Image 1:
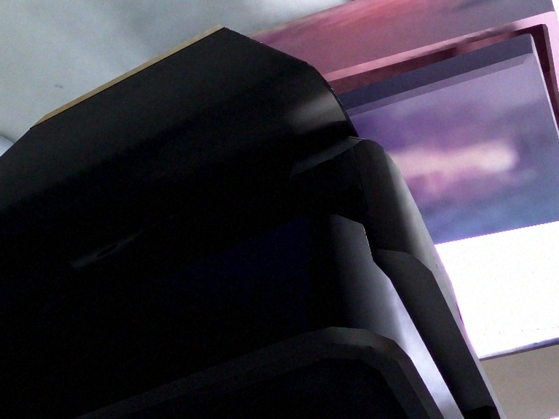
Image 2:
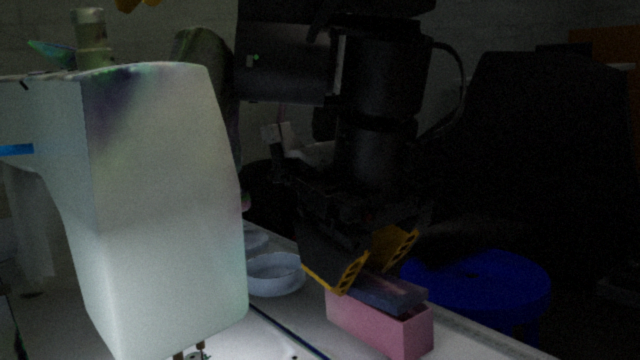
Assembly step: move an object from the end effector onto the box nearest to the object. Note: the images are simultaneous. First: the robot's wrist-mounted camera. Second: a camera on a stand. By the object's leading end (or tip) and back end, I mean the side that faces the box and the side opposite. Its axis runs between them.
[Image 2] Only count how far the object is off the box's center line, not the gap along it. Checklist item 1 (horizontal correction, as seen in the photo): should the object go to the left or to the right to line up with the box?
Right
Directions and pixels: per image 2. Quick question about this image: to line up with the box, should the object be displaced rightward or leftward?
It should be displaced rightward.
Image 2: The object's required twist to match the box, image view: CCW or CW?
CW
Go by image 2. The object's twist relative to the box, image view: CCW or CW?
CCW
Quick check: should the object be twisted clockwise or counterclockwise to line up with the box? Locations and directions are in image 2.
clockwise
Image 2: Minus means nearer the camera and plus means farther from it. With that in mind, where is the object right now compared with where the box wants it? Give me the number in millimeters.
+0.6 mm
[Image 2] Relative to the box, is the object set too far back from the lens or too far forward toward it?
Too far back from the lens, 0.6 mm.
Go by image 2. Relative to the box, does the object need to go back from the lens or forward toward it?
Forward toward the lens, 0.6 mm.
